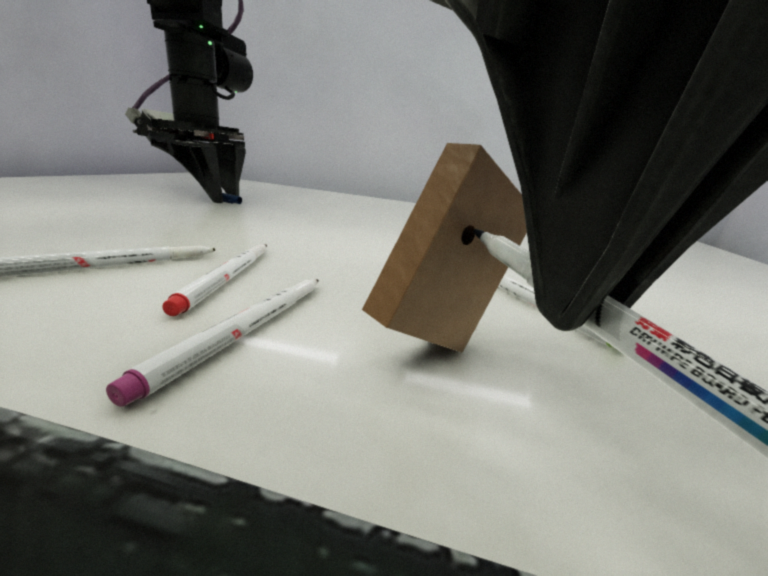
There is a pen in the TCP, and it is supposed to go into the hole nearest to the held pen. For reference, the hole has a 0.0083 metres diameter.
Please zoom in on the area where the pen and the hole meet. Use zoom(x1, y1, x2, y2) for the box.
zoom(440, 180, 550, 290)
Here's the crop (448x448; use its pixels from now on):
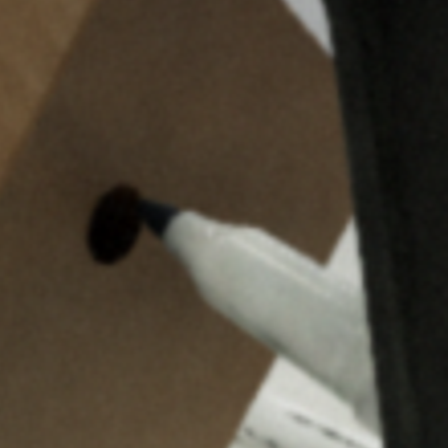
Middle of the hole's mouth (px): (115, 225)
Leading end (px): (139, 203)
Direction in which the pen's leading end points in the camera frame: [-0.40, -0.52, 0.75]
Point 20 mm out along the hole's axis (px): (284, 277)
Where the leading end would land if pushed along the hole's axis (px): (130, 201)
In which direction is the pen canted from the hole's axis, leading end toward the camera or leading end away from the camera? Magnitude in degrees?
Away, 8 degrees
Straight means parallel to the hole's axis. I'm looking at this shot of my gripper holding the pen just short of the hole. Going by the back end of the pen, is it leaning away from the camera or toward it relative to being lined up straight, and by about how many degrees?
Toward the camera, 8°
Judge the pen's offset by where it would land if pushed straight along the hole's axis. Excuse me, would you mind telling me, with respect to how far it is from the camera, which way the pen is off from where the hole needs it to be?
Too far from the camera
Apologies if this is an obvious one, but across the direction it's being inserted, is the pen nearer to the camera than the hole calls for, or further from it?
further
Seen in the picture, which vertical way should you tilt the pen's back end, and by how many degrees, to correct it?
Up, 12°
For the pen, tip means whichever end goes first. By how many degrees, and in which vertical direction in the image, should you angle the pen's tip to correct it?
12° down
